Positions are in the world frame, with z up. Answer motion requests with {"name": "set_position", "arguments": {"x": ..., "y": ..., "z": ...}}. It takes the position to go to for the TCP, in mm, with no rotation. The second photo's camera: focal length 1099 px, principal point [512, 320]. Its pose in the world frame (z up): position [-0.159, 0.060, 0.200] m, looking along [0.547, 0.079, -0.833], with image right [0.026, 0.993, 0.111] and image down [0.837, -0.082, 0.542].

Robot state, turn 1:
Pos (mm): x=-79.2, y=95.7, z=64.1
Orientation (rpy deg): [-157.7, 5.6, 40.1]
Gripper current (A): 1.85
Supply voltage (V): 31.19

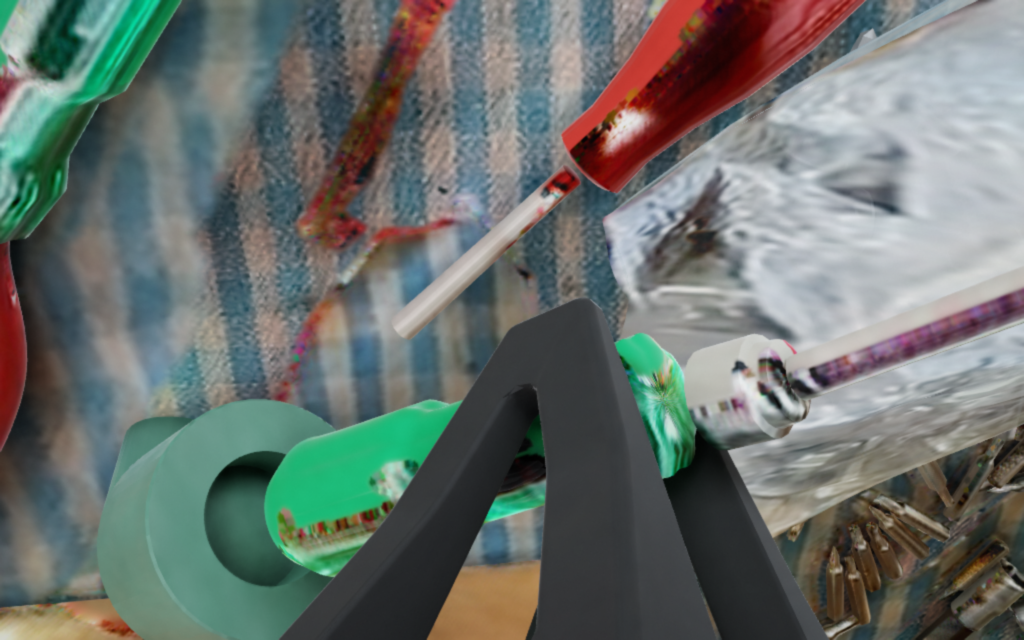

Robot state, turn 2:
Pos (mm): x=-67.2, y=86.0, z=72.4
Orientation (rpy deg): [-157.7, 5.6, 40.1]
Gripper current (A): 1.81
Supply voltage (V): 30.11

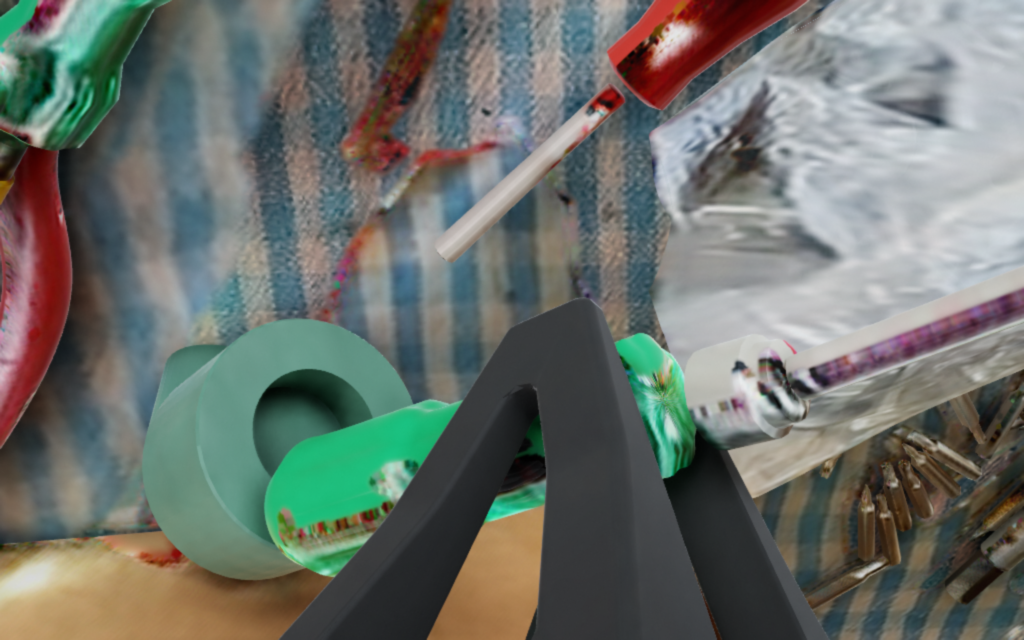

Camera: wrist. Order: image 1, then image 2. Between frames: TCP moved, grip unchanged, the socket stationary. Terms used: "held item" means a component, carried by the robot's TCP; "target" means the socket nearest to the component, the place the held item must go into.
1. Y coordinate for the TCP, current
86.0

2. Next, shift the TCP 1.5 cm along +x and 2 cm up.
{"name": "set_position", "arguments": {"x": -52.2, "y": 86.0, "z": 92.4}}

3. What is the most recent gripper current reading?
1.81 A

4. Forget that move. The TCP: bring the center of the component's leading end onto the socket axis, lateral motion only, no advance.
{"name": "set_position", "arguments": {"x": -75.0, "y": 90.0, "z": 58.6}}

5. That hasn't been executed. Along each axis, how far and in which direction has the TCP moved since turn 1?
x=12.0, y=-9.7, z=8.3
